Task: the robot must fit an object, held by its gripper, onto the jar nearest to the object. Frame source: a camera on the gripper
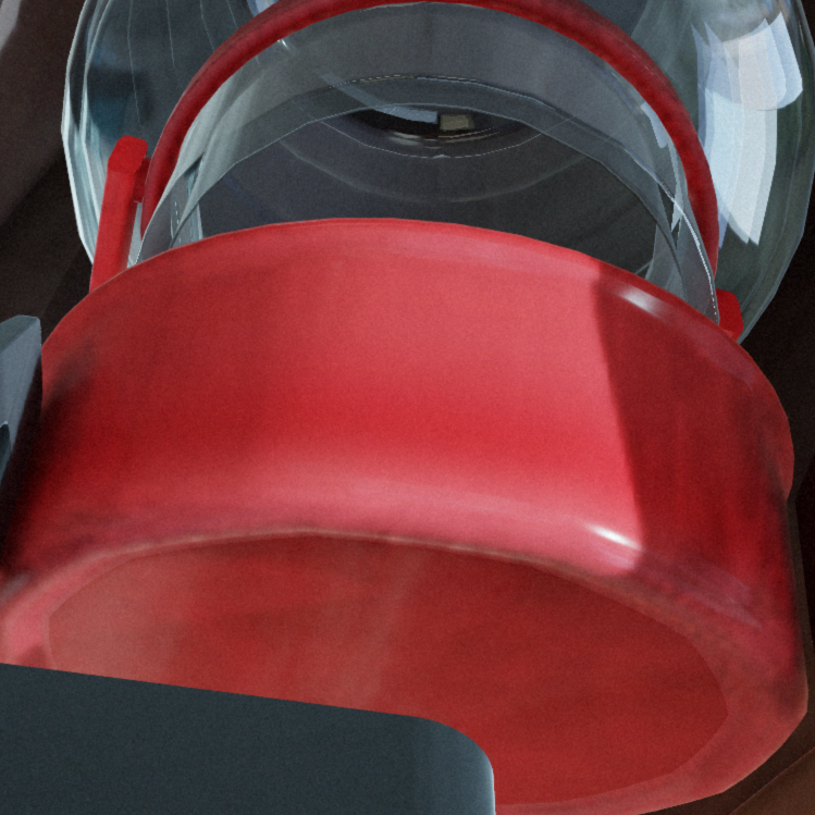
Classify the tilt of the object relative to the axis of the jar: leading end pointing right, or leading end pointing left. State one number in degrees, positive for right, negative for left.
0
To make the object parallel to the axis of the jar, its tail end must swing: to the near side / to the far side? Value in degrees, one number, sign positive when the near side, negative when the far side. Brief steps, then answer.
If it were straight, the object would be seen about 38° from end-on
It's seen about 59° from end-on
Its tail end leans 59 - 38 = 21° to the far side, so its leading end points to the near side
Final answer: 21
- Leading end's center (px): (396, 468)
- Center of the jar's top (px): (414, 358)
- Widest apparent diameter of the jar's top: 591 px
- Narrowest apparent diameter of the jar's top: 495 px
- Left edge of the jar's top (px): (126, 336)
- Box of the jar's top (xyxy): [128, 80, 719, 574]
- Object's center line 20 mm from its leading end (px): (385, 592)
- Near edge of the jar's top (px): (436, 78)
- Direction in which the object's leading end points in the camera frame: [0.12, -0.79, 0.60]
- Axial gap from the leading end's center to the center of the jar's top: 29.4 mm
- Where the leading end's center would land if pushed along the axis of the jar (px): (405, 359)
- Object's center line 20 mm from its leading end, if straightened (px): (388, 560)
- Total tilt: 20°
